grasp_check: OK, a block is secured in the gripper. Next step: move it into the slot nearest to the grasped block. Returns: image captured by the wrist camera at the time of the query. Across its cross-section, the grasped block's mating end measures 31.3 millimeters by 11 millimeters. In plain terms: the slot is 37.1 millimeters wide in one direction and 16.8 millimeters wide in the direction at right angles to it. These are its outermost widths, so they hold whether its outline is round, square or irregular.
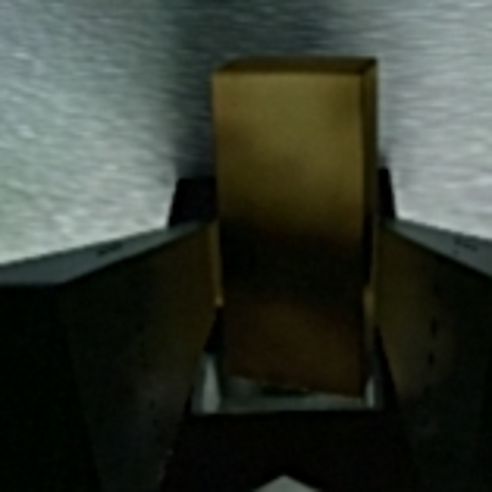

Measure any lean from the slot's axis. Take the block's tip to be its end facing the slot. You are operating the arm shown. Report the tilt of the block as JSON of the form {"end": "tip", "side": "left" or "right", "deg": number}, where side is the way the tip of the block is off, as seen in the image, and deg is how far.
{"end": "tip", "side": "left", "deg": 2}
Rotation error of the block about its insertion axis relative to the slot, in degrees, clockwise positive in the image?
+19
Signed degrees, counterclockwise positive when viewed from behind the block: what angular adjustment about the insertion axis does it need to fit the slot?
+19
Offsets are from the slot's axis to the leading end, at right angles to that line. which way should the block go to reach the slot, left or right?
left
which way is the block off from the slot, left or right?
right
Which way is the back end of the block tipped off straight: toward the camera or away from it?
The back end is tipped away from the camera.
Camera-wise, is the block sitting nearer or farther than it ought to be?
nearer
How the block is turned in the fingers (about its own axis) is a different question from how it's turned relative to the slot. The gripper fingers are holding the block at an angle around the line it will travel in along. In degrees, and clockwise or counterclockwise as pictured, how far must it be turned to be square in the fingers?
19 degrees, counterclockwise
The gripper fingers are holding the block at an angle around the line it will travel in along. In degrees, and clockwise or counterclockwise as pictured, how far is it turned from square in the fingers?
19 degrees, clockwise
